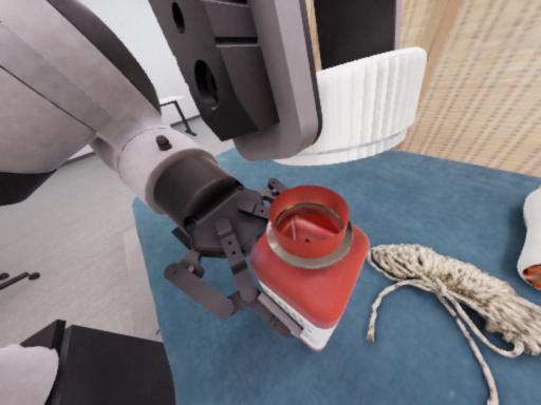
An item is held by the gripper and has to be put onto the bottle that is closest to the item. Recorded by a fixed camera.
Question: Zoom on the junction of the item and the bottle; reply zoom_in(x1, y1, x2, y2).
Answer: zoom_in(200, 70, 470, 340)
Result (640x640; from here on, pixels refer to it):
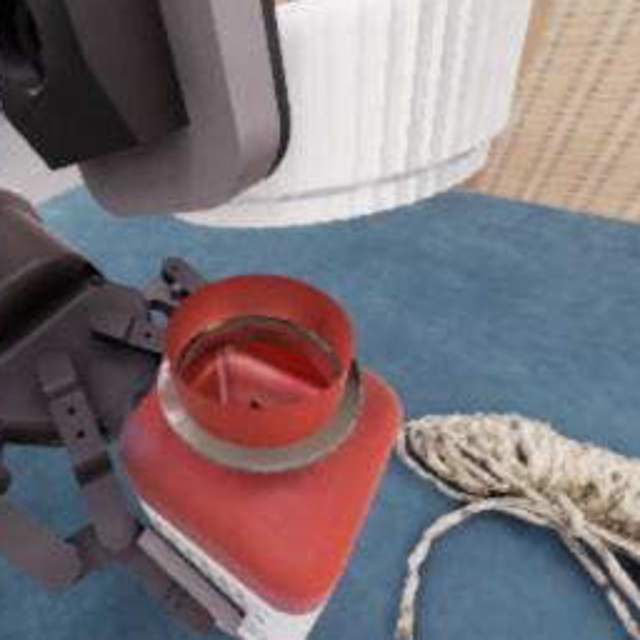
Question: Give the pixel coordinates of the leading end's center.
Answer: [302, 173]
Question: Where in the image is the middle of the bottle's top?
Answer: [254, 371]
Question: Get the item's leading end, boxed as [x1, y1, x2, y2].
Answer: [164, 134, 485, 230]
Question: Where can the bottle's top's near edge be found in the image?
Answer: [247, 468]
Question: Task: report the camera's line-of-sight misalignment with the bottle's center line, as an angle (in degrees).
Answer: 38°
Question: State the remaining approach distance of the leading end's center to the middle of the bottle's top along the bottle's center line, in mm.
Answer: 43 mm
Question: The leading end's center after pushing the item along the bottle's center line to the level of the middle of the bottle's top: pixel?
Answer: [287, 368]
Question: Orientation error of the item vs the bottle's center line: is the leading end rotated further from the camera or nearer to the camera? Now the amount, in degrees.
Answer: nearer, 10°
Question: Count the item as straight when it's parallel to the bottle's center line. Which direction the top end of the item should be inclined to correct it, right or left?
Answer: It should be inclined to the right.
